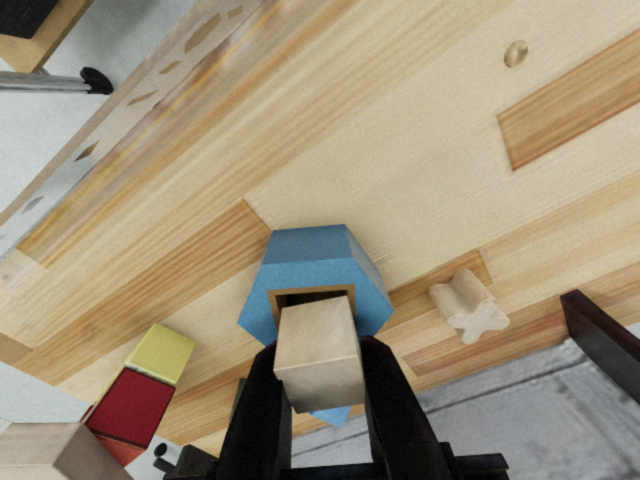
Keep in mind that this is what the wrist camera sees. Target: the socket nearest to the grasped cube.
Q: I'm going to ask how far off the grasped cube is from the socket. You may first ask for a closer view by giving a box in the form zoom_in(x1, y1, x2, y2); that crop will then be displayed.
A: zoom_in(260, 280, 410, 430)
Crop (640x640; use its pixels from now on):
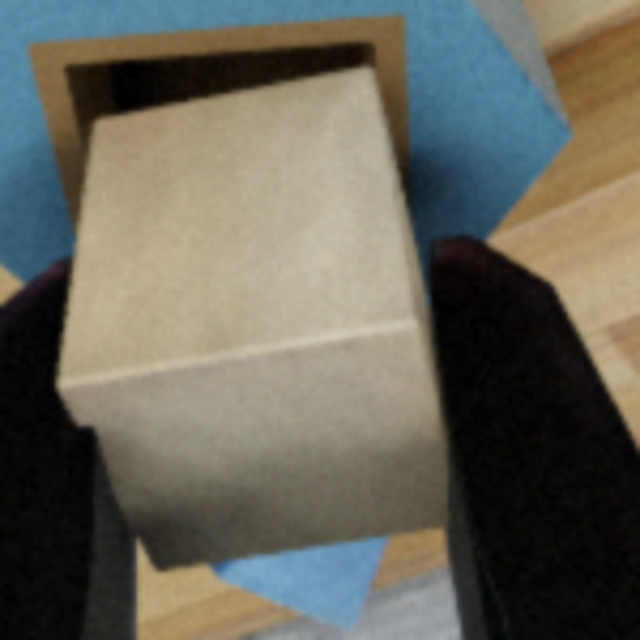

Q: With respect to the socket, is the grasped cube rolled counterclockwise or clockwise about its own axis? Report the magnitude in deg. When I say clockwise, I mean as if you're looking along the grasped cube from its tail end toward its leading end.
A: 8 degrees counterclockwise

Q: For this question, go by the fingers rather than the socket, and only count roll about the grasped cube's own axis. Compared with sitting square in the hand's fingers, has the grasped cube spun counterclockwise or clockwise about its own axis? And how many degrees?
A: 8 degrees counterclockwise

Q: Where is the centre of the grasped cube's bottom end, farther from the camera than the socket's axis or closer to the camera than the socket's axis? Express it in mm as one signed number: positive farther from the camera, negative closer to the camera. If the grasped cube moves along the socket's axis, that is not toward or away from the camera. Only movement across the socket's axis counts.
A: 3.0

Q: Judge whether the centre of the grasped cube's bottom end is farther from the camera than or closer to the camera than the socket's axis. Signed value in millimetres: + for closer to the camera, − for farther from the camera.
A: -3.0

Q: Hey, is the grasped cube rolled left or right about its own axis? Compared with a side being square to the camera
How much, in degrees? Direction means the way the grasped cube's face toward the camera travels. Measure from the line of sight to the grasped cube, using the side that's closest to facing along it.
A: 11 degrees left

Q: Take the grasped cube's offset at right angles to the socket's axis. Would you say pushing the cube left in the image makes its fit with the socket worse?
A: No

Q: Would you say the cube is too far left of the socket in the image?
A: No

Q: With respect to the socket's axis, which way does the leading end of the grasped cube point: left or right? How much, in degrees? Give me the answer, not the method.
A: 1 degree left

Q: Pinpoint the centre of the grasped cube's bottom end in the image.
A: (263, 187)

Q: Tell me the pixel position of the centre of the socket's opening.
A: (233, 164)

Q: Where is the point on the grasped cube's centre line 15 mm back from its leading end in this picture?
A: (268, 309)

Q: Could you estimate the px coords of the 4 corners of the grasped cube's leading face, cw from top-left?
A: (92, 116), (372, 61), (417, 252), (168, 297)

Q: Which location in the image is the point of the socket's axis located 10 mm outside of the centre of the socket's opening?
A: (233, 241)

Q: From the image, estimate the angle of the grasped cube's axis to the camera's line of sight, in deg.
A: 48

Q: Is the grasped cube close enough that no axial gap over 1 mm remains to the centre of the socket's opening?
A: Yes

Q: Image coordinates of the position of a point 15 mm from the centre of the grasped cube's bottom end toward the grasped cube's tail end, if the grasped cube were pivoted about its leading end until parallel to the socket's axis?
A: (265, 309)

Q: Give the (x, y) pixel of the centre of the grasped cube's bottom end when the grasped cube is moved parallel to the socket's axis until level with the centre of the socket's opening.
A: (262, 184)

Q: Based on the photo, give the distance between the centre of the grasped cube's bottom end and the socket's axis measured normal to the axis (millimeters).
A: 4.4
